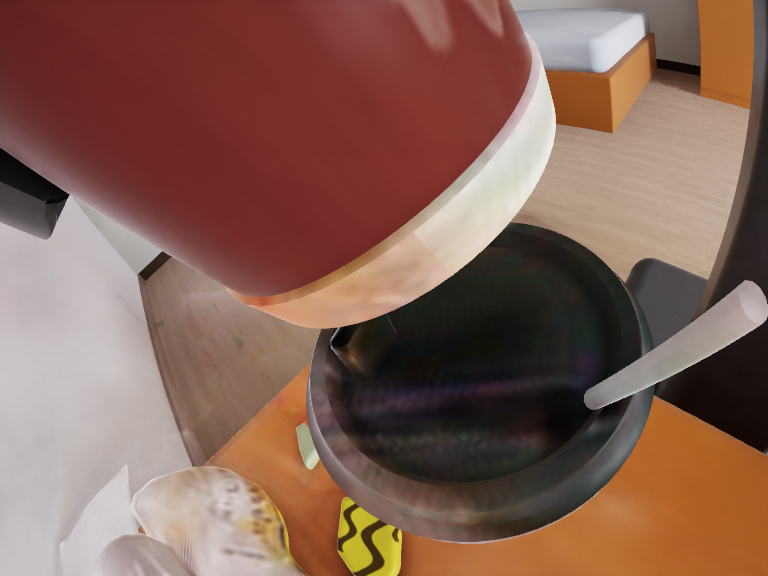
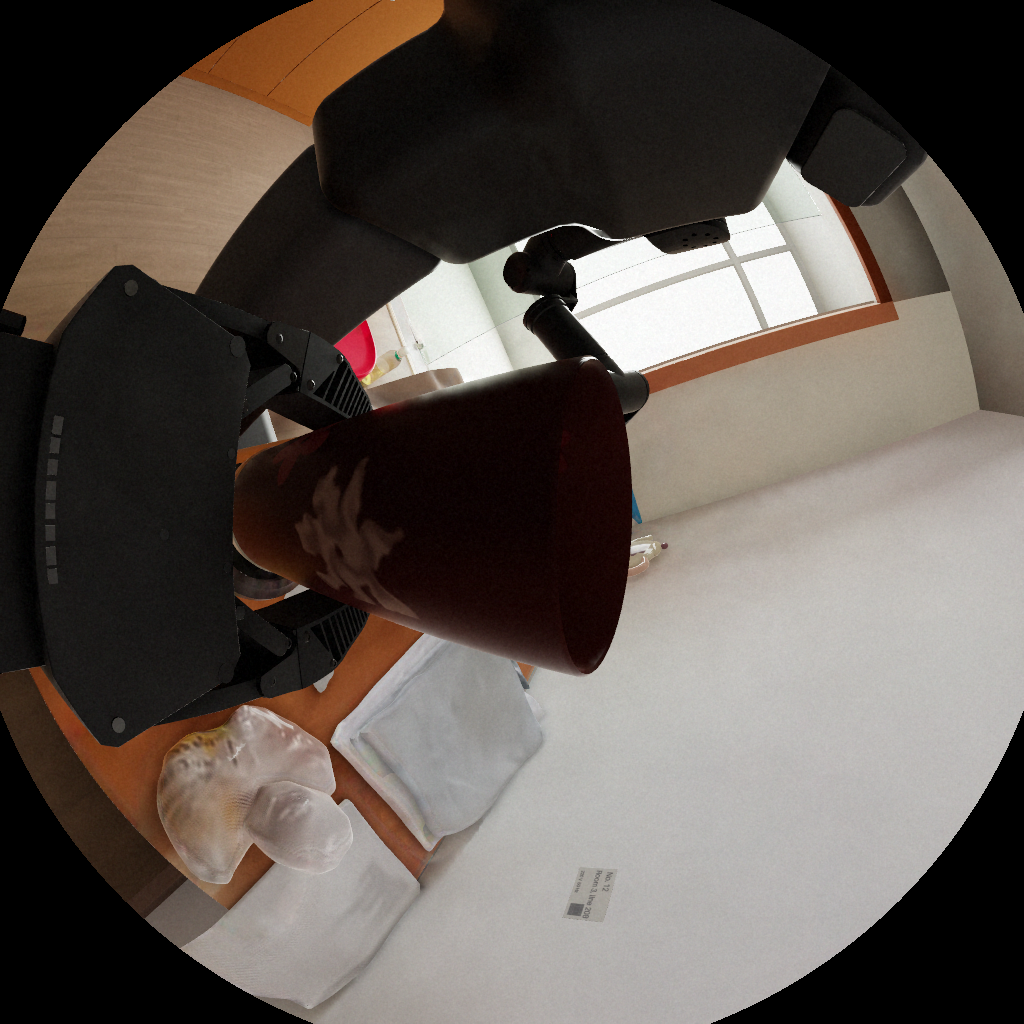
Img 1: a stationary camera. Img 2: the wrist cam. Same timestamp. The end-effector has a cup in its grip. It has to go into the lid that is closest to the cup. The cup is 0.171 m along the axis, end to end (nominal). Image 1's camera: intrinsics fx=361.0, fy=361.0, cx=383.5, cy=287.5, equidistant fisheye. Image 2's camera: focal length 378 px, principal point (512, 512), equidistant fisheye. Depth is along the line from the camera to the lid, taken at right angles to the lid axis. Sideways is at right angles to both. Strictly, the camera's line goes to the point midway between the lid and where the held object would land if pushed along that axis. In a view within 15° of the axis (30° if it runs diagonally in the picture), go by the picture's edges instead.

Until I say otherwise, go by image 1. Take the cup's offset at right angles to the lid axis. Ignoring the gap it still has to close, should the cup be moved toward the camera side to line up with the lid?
Yes
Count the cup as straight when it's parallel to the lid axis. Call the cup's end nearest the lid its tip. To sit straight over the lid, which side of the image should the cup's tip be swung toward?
Left
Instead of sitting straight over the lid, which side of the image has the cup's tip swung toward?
Right
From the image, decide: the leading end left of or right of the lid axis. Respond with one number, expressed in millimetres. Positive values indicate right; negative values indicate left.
-4.3
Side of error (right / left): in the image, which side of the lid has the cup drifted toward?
Left
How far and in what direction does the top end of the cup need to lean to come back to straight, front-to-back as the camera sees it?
5° away from the camera
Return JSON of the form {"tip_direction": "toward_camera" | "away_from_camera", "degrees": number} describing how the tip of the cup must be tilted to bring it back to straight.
{"tip_direction": "toward_camera", "degrees": 5}
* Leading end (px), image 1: (383, 168)
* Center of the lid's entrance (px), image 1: (465, 330)
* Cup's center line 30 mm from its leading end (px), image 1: (267, 45)
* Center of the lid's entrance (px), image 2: (264, 525)
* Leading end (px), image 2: (276, 509)
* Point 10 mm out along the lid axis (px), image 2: (271, 521)
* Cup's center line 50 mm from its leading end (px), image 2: (326, 510)
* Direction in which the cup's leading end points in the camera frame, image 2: [-0.89, -0.02, 0.45]
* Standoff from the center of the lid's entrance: 38.9 mm
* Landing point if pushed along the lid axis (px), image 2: (249, 527)
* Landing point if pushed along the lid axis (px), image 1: (437, 304)
